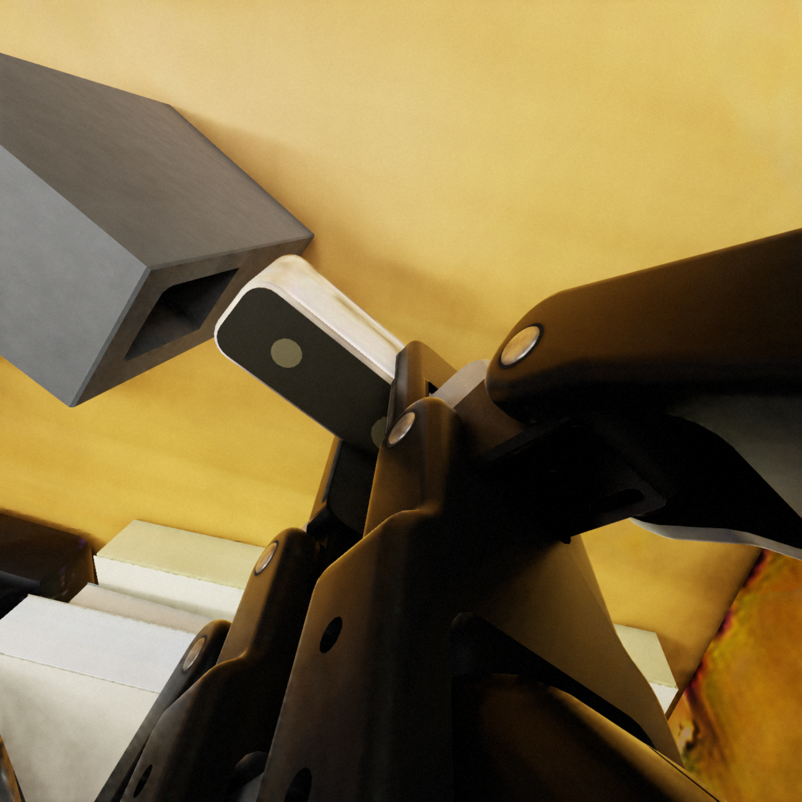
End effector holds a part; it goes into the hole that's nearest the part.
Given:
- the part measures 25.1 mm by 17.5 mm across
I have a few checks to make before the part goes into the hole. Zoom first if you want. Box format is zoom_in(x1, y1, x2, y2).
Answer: zoom_in(60, 50, 450, 440)
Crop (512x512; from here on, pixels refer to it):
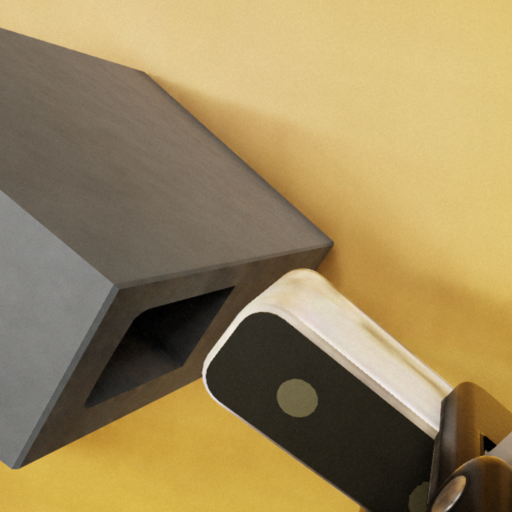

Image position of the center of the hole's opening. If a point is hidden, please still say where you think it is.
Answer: (163, 343)

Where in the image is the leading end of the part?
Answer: (246, 314)

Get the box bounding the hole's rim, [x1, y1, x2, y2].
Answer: [78, 285, 235, 413]

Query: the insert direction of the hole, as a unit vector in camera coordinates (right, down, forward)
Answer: [-0.75, -0.65, -0.14]

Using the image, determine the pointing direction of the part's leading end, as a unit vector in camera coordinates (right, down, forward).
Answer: [-0.74, -0.59, -0.31]

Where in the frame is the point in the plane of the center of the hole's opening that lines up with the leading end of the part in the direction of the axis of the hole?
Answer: (205, 279)

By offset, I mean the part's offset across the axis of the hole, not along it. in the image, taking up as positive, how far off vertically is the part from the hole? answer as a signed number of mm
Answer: +11 mm

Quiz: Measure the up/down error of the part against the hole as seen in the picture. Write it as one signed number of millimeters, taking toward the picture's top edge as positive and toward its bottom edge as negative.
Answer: +11 mm

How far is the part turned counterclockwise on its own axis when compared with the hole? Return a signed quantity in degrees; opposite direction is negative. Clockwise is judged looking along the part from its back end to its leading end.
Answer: -3

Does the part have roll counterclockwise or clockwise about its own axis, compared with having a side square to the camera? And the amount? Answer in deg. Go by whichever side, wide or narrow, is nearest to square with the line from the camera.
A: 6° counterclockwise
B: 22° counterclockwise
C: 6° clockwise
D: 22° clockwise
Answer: B

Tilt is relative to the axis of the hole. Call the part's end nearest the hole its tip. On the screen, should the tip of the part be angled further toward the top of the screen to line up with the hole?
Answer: Yes

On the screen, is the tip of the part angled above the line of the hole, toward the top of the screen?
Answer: No

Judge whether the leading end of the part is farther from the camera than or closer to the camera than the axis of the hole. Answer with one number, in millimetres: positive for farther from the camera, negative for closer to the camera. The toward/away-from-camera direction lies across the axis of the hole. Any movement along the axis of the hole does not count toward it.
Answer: -6

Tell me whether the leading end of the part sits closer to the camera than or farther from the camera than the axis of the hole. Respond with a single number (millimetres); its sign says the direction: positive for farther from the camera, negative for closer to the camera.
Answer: -6

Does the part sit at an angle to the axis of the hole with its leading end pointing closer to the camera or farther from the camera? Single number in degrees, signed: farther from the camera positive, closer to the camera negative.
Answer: -10

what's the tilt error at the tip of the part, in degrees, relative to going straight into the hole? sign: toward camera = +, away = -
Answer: +10°
